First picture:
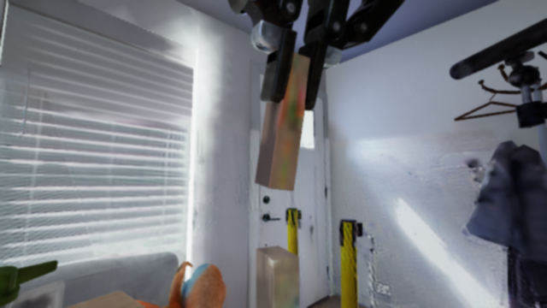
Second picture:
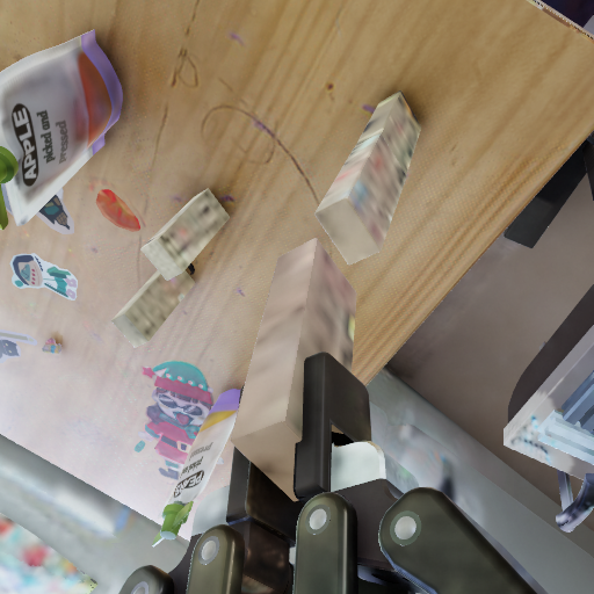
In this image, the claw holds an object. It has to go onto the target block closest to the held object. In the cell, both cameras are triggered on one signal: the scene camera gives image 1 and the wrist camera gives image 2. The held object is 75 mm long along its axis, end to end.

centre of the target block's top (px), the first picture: [276, 252]
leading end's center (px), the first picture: [272, 186]
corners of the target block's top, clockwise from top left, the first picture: [255, 248], [278, 245], [299, 256], [273, 260]
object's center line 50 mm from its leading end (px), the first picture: [285, 103]
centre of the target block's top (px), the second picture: [347, 232]
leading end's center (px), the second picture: [318, 275]
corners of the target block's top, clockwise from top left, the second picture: [312, 214], [346, 196], [381, 251], [348, 266]
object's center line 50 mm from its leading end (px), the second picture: [300, 383]
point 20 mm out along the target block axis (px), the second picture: [335, 259]
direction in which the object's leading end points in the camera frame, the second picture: [0.12, -0.59, 0.80]
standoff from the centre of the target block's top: 35.8 mm
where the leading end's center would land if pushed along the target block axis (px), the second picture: [341, 225]
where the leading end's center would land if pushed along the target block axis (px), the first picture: [273, 250]

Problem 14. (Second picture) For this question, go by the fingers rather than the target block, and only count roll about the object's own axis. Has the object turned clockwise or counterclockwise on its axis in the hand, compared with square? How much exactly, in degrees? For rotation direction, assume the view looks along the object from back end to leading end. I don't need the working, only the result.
clockwise, 1°

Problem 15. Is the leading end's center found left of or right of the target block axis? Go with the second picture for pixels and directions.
left

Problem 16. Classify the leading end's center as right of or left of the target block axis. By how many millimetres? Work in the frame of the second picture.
left, 3.1 mm

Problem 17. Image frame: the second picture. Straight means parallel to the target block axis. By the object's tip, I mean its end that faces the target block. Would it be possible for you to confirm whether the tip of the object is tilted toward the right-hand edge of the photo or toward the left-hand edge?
It is tilted toward the left-hand edge.

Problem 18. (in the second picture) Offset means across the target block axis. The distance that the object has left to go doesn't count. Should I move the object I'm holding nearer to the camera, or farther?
I should move it farther.

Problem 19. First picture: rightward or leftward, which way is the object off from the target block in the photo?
leftward

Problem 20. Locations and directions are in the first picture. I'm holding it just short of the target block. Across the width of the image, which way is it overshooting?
To the left.

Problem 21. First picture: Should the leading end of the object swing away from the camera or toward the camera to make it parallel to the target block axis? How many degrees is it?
toward, 4°

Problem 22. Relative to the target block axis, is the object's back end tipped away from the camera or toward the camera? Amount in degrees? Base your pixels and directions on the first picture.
toward, 4°

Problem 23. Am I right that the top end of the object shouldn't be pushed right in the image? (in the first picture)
Yes

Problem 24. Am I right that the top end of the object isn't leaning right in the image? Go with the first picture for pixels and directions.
No

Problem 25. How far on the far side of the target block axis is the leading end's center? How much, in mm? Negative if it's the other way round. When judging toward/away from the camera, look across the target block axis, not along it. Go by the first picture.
3.1

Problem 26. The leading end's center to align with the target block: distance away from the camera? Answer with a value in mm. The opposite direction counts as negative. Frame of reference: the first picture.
-3.1
